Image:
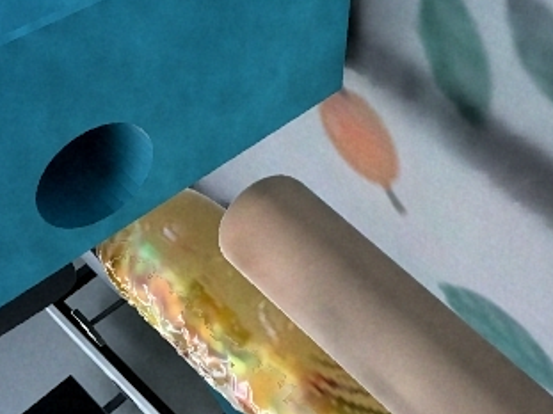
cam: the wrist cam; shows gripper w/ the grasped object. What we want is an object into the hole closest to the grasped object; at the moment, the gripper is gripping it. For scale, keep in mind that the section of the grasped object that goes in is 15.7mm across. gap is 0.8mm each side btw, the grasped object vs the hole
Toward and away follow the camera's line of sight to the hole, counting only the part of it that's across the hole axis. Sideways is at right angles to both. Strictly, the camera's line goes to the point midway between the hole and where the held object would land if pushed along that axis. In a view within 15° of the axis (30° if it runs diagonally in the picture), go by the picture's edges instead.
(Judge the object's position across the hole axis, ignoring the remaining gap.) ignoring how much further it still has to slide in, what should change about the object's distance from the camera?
make it closer
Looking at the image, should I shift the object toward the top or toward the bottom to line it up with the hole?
Shift it toward the bottom of the image.
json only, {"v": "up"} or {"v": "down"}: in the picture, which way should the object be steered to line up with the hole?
{"v": "down"}
